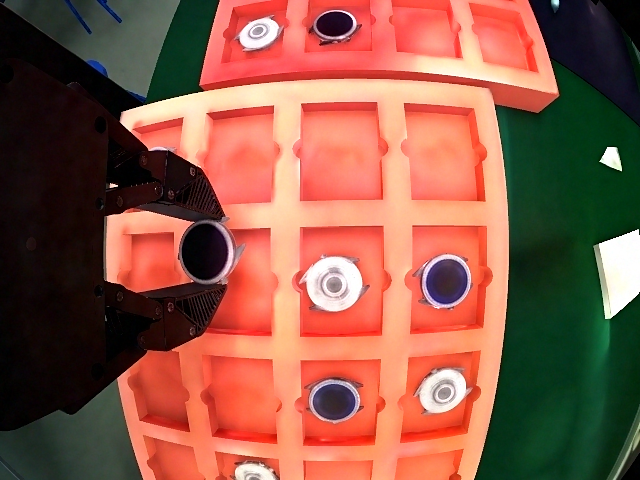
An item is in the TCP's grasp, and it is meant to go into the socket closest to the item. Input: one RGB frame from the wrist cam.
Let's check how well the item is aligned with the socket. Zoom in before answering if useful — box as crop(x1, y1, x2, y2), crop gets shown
crop(130, 120, 410, 400)
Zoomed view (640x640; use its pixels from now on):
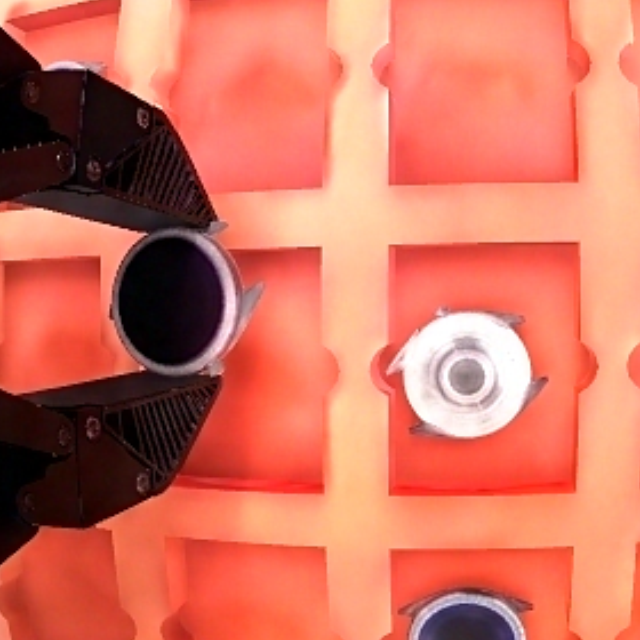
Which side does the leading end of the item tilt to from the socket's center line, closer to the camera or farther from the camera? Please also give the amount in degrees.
4° closer
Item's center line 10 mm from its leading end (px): x=168, y=301
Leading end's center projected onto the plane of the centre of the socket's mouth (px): x=223, y=301
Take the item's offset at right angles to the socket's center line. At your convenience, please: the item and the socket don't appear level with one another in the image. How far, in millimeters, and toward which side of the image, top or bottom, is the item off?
Toward the top, 24 mm
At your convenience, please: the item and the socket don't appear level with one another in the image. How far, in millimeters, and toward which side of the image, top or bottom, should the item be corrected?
Toward the bottom, 24 mm
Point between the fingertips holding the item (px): x=181, y=302
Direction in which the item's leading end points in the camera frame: [0.16, 0.05, 0.99]
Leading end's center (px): x=186, y=301
